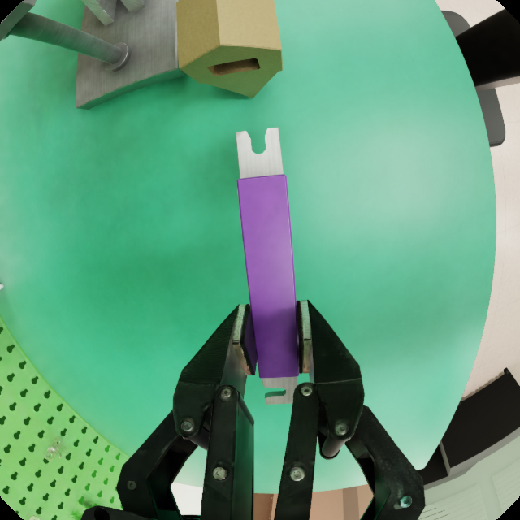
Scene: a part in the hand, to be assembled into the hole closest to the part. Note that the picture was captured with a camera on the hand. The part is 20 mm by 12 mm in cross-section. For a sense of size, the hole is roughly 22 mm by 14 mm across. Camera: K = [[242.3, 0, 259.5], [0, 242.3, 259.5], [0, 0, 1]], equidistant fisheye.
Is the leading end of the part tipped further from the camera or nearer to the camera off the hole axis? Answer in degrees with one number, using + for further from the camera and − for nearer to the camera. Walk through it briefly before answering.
If it were straight, the part would be seen about 82° from end-on
It's seen about 71° from end-on
Its back end leans 82 - 71 = 11° nearer to the camera, so its leading end points further from the camera
=> 11

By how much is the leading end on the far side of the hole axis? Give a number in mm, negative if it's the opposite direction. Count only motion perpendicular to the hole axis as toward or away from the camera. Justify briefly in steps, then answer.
Leading end at (257, 130), hole at (234, 67)
Gap along the axis ≈ 33.1 mm
Pushed straight in, it lands at (249, 61)
Its miss has a component of 4.1 px nearer to the camera
Scale that way ≈ 0.82 px/mm
Offset = 4.1 / 0.82 = 5.0 mm
=> -5.0

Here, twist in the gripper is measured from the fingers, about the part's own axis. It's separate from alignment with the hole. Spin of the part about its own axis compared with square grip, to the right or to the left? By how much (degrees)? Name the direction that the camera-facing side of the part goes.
Right, 3 degrees
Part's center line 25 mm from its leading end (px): (262, 186)
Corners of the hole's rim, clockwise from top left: (206, 67), (257, 57), (260, 68), (215, 76)
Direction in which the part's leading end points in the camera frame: [-0.10, -0.97, -0.20]
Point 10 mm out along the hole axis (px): (236, 86)
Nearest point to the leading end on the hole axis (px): (241, 133)
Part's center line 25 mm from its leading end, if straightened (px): (262, 186)
